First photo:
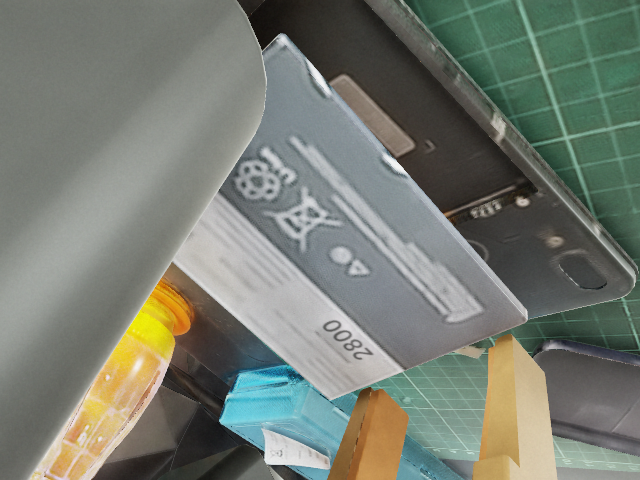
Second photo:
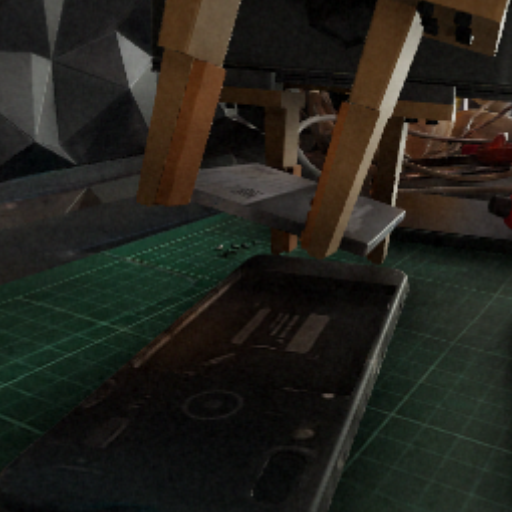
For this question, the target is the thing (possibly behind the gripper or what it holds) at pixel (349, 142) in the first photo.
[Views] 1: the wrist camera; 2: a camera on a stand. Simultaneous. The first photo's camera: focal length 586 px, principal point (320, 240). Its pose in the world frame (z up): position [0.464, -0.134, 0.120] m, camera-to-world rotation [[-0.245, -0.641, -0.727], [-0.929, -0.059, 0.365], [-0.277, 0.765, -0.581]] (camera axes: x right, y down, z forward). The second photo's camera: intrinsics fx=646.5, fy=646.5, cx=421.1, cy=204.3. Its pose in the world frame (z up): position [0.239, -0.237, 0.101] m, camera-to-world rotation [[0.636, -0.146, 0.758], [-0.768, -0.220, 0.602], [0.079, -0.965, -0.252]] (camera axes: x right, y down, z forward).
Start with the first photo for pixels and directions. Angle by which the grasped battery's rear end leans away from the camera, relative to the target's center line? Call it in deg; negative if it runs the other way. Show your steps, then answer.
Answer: Leading end at (313, 250)
10 mm back along its center line: (302, 279)
If it were straight, that would be at (300, 287)
The difference has a component of 6.0 px closer to the camera
At about 2.45 px/mm, that's 6.0 / 2.45 = 2.4 mm
Its rear end leans asin(2.4 / 10) = 14° that way, so its leading end points farther from the camera
So: -14

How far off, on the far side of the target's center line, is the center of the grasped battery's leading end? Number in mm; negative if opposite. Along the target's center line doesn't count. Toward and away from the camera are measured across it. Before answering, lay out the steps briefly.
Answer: The first photo: leading end at (313, 250), target at (349, 142)
The second photo: leading end at (298, 206), target at (285, 319)
Let g be the gap along the axis, d the offset away from the first photo's camera, and s the offset to the right in the first photo
s ≈ 1.0 mm
In the first photo it looks 24.9 mm out along the axis: 0.7 g + 0.71 d = 24.9
In the second photo it looks 34.7 mm out along the axis: 0.91 g - 0.09 d - 0.41 s = 34.7
Solving: g = 38.3 mm, d = -2.7 mm
So: -2.7

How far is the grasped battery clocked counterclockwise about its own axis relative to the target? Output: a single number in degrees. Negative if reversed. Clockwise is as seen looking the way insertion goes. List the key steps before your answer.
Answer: Across its leading end, its midline runs from (185, 123) to (420, 355)
Matched to the target, that would run from (183, 124) to (421, 355)
So it's rolled about 1° clockwise
So: -1
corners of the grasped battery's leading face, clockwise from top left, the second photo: (148, 188), (254, 171), (403, 219), (364, 258)
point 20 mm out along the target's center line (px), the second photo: (287, 261)
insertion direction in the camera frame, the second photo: [-0.08, 0.96, 0.25]
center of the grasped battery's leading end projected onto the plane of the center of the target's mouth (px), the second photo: (295, 319)
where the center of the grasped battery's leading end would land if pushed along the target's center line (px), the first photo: (355, 135)

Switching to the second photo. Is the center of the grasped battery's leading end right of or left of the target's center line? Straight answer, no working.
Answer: right

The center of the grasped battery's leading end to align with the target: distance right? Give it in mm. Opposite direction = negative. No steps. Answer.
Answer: -3.1
